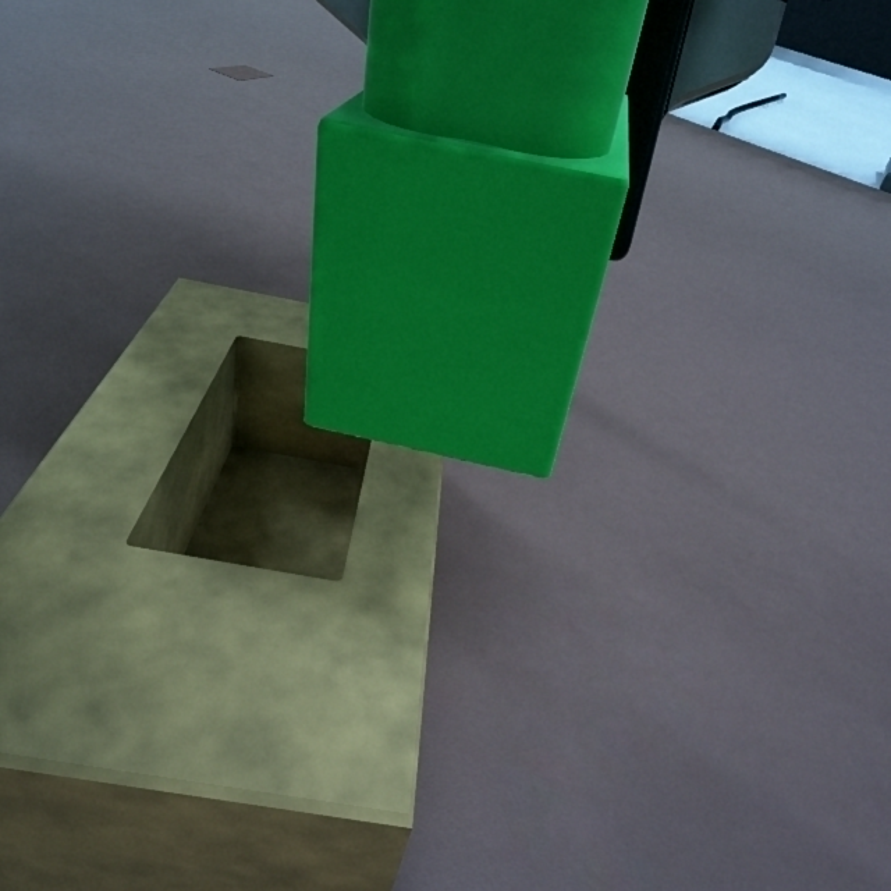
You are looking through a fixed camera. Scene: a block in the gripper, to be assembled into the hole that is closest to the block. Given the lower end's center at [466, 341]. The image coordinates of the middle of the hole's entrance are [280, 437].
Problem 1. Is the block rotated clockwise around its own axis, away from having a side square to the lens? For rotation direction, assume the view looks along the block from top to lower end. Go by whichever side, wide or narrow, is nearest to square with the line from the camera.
yes
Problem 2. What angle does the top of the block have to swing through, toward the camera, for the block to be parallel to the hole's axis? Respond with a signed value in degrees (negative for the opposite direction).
+2
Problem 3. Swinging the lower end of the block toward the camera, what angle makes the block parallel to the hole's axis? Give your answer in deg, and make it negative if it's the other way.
-2
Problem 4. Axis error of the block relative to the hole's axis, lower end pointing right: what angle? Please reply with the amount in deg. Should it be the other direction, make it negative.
+3
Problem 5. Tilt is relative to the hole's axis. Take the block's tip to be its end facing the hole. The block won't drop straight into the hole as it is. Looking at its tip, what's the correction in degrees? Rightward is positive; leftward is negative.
-3°
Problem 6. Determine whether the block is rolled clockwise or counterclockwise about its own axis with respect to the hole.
clockwise
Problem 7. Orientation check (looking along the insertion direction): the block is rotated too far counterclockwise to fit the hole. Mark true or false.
False
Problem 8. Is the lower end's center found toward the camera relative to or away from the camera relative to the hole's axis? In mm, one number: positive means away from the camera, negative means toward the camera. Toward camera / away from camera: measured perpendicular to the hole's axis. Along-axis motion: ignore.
-7
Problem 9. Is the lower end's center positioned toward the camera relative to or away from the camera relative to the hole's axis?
toward
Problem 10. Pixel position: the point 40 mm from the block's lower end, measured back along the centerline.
[514, 62]
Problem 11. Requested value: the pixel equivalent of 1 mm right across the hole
5.6
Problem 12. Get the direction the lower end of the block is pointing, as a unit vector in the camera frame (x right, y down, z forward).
[-0.14, 0.81, 0.57]
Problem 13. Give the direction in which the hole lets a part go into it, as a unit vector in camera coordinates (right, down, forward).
[-0.19, 0.78, 0.59]
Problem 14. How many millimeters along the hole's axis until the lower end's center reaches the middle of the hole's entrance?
29 mm
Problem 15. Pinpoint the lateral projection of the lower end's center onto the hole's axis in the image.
[293, 290]
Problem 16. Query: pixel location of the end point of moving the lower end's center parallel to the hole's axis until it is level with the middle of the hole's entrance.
[431, 485]
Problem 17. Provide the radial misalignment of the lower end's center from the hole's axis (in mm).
29 mm
